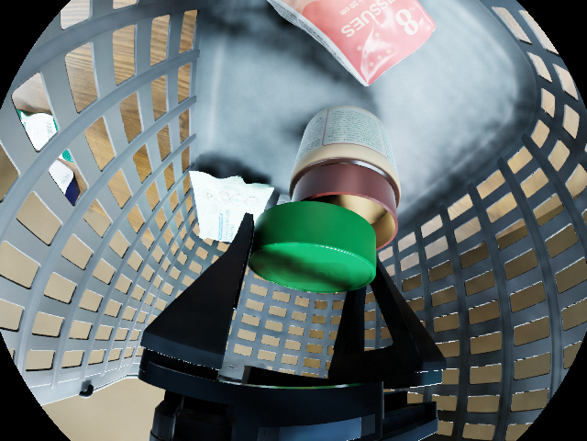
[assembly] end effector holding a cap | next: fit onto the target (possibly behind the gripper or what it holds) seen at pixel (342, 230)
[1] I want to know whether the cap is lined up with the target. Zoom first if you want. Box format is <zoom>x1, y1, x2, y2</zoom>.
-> <zoom>190, 90, 480, 380</zoom>
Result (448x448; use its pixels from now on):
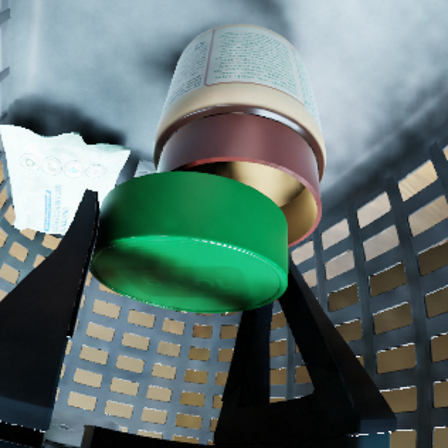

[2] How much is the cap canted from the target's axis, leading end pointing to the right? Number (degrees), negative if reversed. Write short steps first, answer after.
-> Leading end at (192, 231)
20 mm back along its center line: (185, 284)
If it were straight, that would be at (183, 283)
The difference has a component of 2.0 px to the right
At about 3.03 px/mm, that's 2.0 / 3.03 = 0.7 mm
Its tail end leans asin(0.7 / 20) = 2° that way, so its leading end points to the left
Answer: -2

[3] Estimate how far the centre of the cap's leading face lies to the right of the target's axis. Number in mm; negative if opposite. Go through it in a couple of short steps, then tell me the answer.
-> Leading end at (192, 231), target at (235, 216)
Gap along the axis ≈ 3.6 mm
Pushed straight on, it lands at (193, 223)
Its miss has a component of 40.7 px to the left
Scale that way ≈ 2.84 px/mm
Offset = 40.7 / 2.84 = 14.3 mm
Answer: -14.3

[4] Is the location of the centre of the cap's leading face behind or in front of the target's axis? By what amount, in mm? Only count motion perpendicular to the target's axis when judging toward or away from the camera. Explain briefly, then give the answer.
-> Leading end at (192, 231), target at (235, 216)
Gap along the axis ≈ 3.6 mm
Pushed straight on, it lands at (193, 223)
Its miss has a component of 11.7 px away from the viewer
Scale that way ≈ 1.5 px/mm
Offset = 11.7 / 1.5 = 7.8 mm
Answer: Behind, 7.8 mm
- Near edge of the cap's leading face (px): (193, 171)
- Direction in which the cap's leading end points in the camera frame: [0.15, -0.82, 0.55]
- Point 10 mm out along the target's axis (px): (233, 242)
